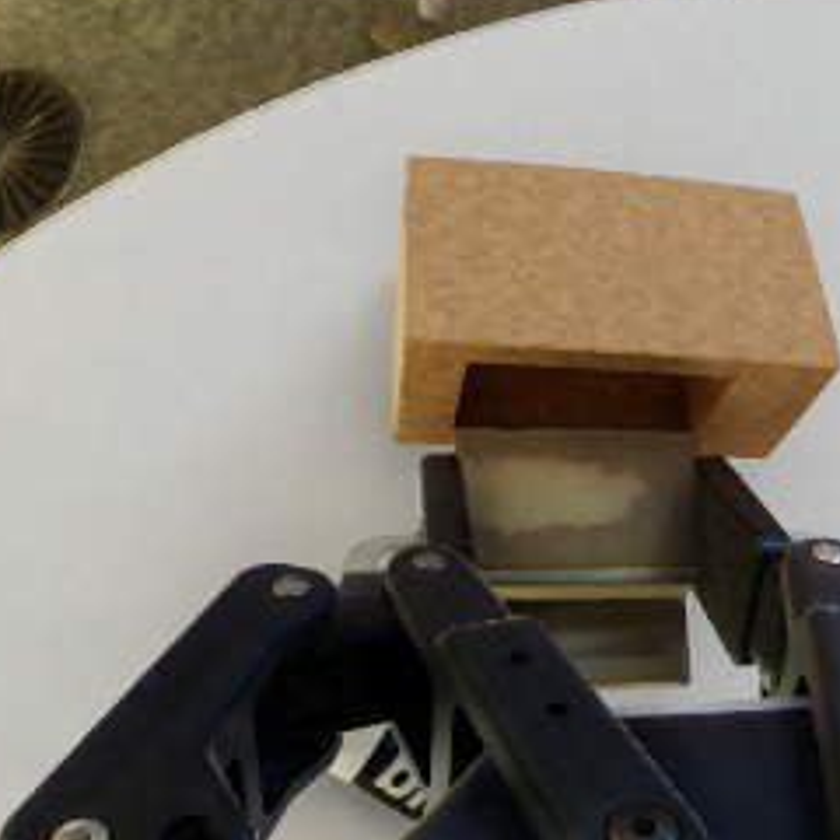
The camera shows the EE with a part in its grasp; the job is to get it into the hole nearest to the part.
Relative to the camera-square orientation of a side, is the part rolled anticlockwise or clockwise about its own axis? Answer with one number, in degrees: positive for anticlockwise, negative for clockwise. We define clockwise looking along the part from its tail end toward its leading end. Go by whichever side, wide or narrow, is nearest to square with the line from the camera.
-13
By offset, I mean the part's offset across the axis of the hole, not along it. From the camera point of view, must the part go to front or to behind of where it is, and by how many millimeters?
To front, 9.4 mm
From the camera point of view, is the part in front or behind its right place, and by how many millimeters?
Behind, 9.4 mm
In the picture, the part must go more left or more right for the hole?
More right
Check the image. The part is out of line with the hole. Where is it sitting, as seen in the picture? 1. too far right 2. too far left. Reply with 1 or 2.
2
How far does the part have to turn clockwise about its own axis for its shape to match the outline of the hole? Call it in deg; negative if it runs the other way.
1
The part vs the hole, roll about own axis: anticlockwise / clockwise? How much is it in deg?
1° anticlockwise
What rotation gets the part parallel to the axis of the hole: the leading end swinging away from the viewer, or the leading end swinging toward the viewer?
Away
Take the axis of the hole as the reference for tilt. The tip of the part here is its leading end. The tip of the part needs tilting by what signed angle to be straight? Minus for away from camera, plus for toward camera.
-5°
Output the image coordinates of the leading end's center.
(569, 448)
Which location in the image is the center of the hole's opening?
(590, 403)
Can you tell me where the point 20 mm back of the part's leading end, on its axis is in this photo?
(576, 555)
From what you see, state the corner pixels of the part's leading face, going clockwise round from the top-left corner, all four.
(456, 424), (698, 428), (666, 469), (446, 467)
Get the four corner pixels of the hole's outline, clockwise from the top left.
(466, 361), (734, 377), (693, 440), (451, 428)
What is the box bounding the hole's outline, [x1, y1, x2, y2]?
[451, 361, 734, 440]
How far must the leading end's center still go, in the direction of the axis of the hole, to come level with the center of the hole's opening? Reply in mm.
3.5 mm
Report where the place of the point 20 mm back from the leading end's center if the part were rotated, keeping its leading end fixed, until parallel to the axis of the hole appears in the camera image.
(576, 552)
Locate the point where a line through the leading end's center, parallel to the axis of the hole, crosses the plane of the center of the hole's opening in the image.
(568, 431)
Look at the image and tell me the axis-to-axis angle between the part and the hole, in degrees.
5
